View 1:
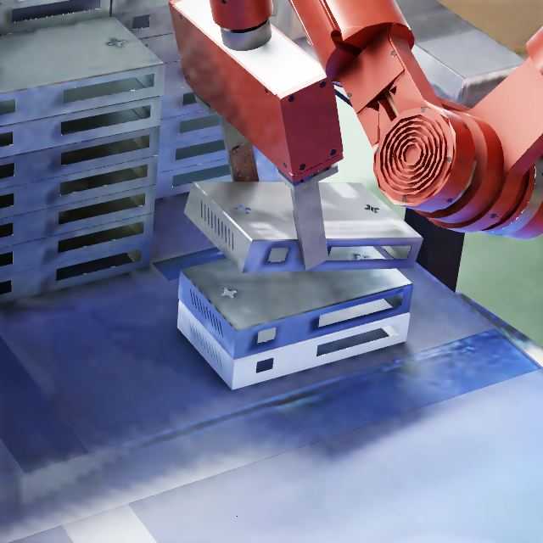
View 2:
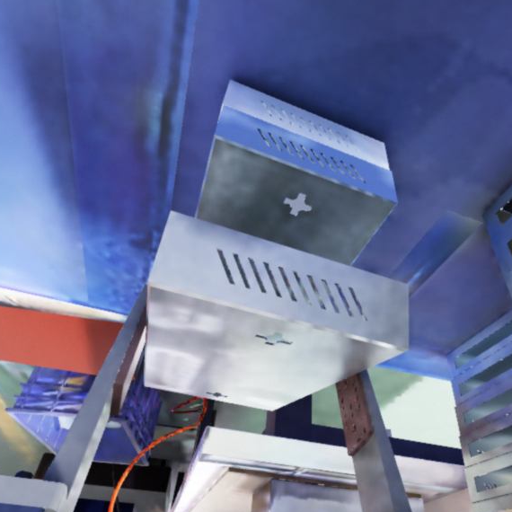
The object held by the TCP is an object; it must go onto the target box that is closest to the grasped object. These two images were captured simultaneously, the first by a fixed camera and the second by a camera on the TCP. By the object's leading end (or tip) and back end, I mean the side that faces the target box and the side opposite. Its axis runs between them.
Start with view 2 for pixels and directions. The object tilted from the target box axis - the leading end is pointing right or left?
right
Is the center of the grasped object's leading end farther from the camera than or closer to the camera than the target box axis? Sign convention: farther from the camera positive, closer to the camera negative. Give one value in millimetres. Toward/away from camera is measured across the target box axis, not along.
-6.2
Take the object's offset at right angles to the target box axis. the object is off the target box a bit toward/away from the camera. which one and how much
toward, 6.2 mm
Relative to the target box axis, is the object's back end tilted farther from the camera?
yes
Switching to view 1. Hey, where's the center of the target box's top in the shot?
(297, 276)
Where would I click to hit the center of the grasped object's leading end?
(299, 240)
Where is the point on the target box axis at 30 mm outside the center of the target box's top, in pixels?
(300, 244)
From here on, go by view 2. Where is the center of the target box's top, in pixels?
(259, 280)
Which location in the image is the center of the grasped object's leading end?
(245, 324)
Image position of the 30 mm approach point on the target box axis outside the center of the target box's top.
(254, 319)
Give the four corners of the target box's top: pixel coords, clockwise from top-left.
(213, 134), (399, 203), (283, 357), (167, 330)
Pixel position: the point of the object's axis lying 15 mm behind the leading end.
(240, 350)
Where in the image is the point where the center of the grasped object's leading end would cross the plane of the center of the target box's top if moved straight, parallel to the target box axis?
(253, 272)
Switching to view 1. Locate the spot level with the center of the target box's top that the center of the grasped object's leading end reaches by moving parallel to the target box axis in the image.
(295, 281)
